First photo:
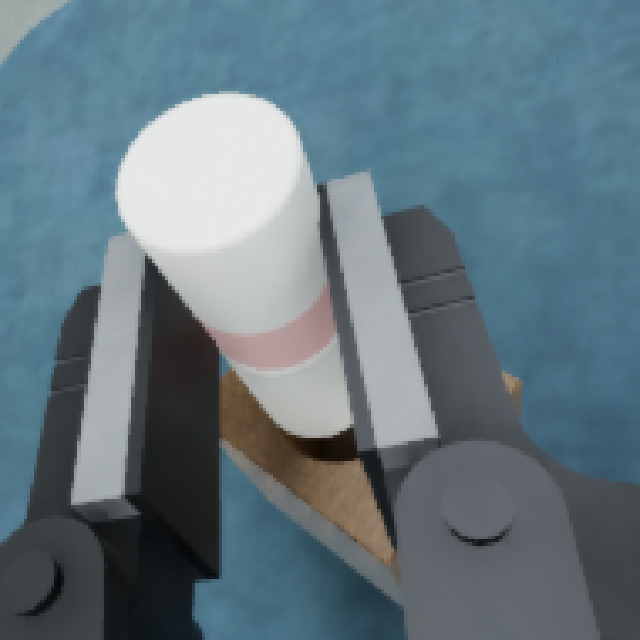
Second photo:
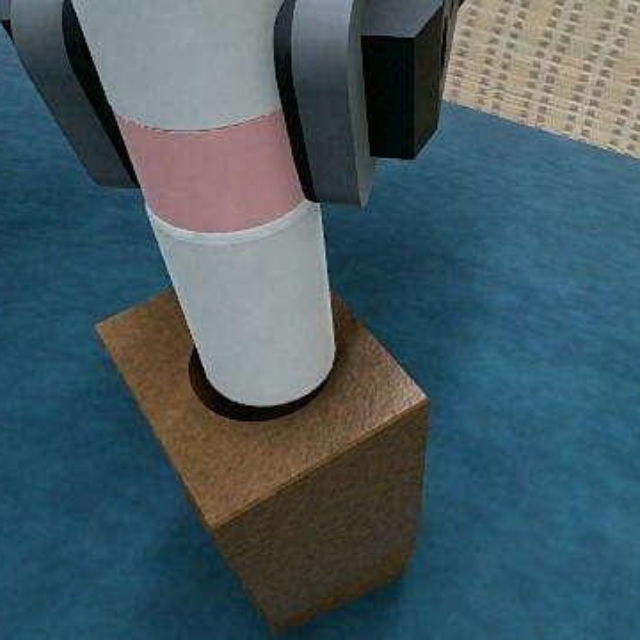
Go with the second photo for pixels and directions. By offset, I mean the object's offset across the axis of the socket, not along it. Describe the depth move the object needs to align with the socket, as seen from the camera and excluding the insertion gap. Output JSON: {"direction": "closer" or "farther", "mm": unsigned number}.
{"direction": "farther", "mm": 3}
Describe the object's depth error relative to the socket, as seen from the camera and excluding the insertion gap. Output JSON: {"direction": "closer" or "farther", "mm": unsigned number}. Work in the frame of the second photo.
{"direction": "closer", "mm": 3}
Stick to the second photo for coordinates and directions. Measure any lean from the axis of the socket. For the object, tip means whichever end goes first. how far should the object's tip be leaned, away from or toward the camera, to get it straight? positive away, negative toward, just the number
+4°
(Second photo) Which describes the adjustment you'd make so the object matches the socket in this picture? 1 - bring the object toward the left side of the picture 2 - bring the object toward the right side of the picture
1
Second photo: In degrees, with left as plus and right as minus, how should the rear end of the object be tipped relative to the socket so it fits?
+2°
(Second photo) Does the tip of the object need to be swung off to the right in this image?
Yes.
